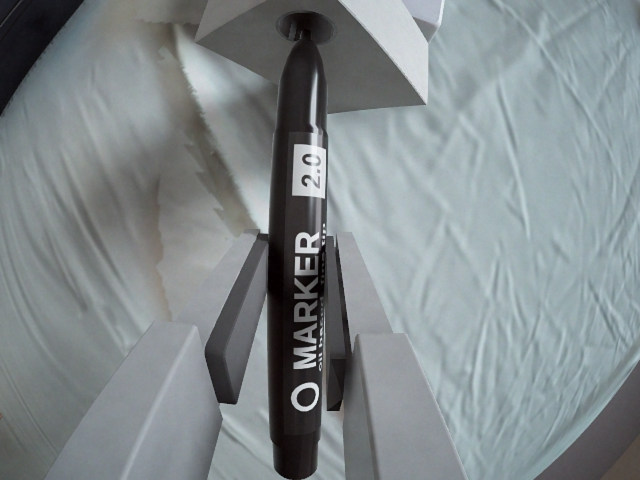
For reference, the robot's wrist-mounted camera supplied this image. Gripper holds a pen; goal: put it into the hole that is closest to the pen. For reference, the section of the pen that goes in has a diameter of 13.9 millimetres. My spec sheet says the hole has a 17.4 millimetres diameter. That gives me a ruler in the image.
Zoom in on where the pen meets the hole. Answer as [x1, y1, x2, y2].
[190, 0, 400, 210]
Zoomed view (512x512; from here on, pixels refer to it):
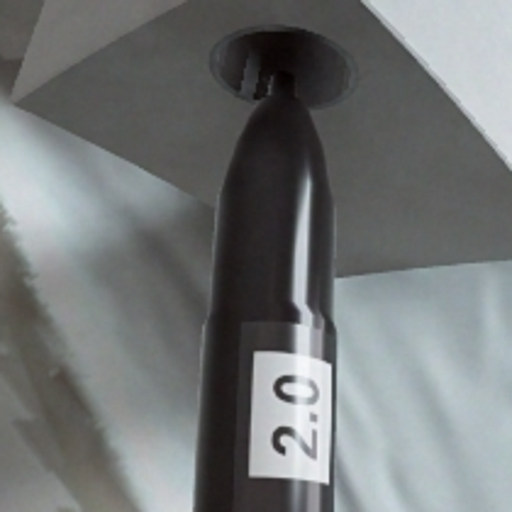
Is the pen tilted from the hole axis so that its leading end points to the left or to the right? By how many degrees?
Left, 5 deg
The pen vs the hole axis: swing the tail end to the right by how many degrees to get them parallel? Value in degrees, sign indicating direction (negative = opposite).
-5
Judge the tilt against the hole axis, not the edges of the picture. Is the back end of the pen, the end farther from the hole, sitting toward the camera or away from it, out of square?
Toward the camera
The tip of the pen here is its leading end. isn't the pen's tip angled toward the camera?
no
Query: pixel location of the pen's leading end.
(283, 71)
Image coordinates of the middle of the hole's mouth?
(283, 71)
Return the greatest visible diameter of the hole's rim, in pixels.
136 px
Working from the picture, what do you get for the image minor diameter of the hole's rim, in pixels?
75 px
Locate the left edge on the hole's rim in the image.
(216, 61)
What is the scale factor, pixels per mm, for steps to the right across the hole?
7.7
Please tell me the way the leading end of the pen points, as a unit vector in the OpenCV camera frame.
[0.02, -1.00, 0.03]
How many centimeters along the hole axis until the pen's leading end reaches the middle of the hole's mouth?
0.03 cm
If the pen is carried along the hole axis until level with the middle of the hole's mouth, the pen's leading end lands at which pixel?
(284, 69)
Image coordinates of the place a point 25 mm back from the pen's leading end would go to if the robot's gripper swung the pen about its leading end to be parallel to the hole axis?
(253, 235)
